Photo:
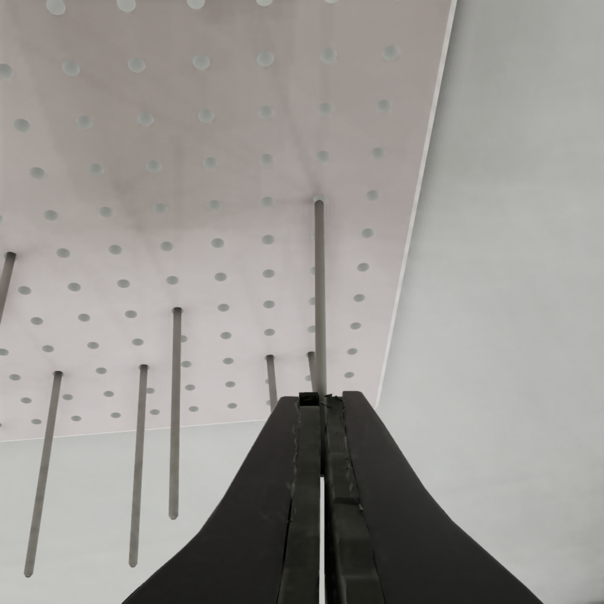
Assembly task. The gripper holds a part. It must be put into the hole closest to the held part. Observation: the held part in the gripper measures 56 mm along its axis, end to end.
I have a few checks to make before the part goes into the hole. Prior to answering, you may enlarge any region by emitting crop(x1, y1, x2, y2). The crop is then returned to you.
crop(260, 190, 420, 350)
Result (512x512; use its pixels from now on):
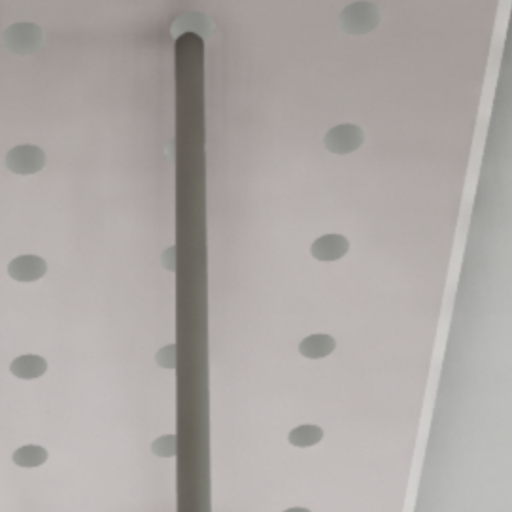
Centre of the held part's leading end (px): [189, 37]
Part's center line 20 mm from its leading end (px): [191, 293]
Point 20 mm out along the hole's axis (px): [235, 278]
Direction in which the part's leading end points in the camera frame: [0.01, -0.77, 0.64]
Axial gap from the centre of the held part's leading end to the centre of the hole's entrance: 0.8 mm
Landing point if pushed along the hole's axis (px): [187, 28]
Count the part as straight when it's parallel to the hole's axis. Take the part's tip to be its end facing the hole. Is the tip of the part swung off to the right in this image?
Yes.
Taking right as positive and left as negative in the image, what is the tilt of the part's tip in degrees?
6°
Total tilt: 6°
